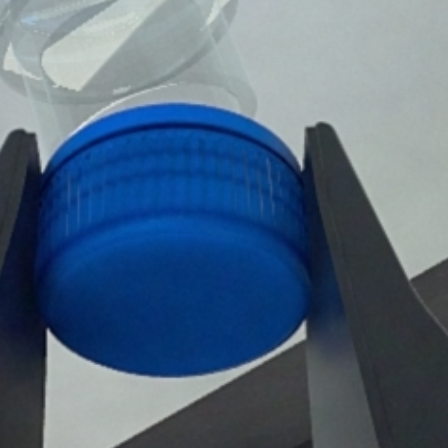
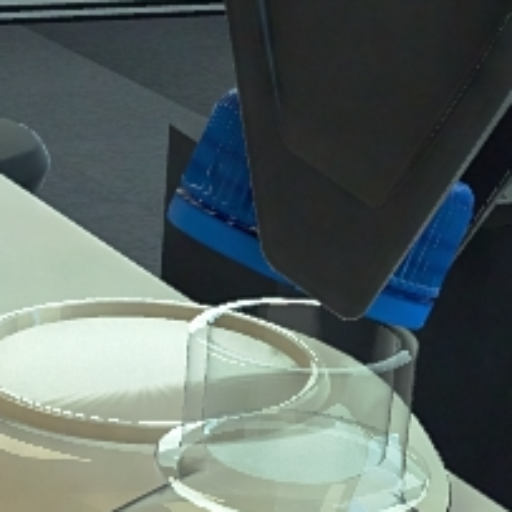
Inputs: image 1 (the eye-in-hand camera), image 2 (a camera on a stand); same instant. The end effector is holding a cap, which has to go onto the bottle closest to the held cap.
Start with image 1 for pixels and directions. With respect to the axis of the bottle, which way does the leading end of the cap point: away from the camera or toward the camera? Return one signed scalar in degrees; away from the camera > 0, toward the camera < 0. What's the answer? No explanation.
+18

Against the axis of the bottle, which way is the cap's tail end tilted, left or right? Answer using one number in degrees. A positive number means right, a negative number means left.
-13

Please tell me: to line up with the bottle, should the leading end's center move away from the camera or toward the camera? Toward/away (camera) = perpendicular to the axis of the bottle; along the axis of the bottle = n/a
Toward
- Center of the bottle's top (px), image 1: [154, 138]
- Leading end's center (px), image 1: [171, 197]
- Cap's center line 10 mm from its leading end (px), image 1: [174, 264]
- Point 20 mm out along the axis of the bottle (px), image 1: [205, 287]
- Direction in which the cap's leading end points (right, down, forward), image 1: [-0.02, -0.77, 0.64]
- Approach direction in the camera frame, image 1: [-0.29, -0.87, 0.39]
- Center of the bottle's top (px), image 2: [303, 333]
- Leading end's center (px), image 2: [293, 270]
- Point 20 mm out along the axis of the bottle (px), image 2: [318, 164]
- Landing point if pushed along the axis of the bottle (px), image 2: [288, 330]
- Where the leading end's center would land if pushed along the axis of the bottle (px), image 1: [154, 146]

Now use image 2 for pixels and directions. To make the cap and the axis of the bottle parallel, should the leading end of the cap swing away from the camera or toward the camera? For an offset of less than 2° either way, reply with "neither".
Away
